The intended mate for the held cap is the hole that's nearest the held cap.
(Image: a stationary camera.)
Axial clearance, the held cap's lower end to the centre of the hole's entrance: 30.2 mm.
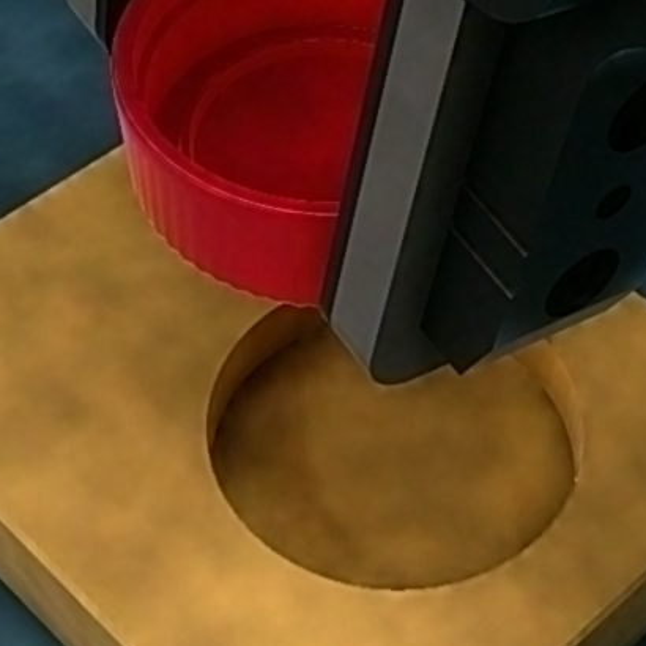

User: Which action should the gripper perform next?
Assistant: Move the held cap 6.9 mm right and 5.6 mm toward the camera. Then guide it straight in.
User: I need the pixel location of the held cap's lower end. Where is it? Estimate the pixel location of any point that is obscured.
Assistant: [329, 161]
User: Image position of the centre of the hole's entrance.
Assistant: [397, 422]
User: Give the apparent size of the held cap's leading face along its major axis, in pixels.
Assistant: 392
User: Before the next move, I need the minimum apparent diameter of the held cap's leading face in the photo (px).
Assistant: 289
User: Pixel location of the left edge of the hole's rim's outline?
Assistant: [206, 415]
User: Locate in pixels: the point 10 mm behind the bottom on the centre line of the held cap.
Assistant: [329, 74]
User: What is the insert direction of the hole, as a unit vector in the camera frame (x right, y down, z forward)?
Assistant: [-0.10, 0.57, 0.81]
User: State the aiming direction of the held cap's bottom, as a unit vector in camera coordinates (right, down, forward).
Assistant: [-0.10, 0.58, 0.81]
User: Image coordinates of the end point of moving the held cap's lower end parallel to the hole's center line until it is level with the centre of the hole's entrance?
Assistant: [327, 371]
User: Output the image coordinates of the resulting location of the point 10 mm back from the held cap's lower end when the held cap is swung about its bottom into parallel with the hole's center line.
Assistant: [329, 75]
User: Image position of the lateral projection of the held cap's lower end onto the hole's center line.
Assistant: [411, 217]
